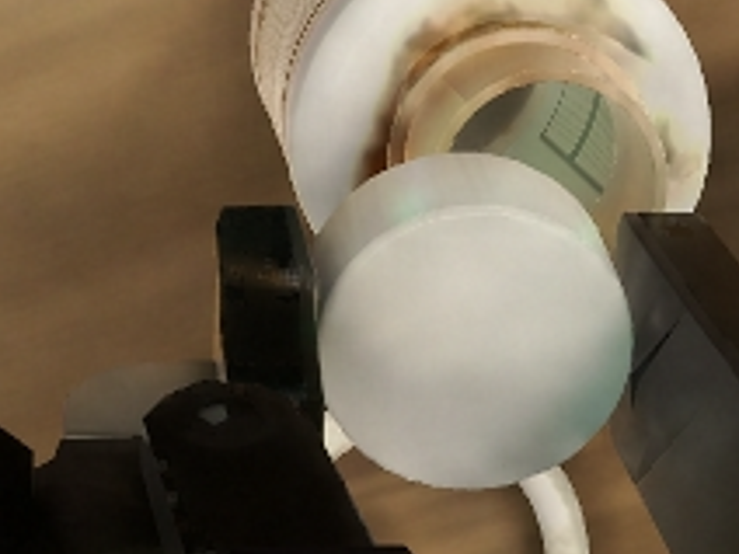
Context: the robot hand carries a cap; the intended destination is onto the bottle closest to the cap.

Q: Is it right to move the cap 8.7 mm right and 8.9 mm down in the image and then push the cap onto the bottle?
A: No. That move goes the wrong way. Swing the cap's rear end 9.8° up in the image, pivoting on its leading end. Shift the cap 8.7 mm right and 8.9 mm up in the image. Then slide it straight on.

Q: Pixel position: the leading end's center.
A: (454, 293)

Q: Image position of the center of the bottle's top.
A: (549, 186)

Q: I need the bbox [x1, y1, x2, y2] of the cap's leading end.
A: [301, 150, 608, 428]

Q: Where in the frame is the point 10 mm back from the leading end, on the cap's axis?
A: (471, 346)

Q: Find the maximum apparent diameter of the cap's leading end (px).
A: 310 px

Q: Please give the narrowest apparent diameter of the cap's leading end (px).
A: 276 px

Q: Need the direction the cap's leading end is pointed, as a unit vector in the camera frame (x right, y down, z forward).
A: [0.03, -0.30, 0.95]

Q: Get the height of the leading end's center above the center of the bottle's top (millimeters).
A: 3.2 mm

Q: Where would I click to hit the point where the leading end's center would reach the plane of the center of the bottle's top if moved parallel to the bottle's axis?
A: (448, 283)

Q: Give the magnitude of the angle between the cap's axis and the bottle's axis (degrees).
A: 9.8°
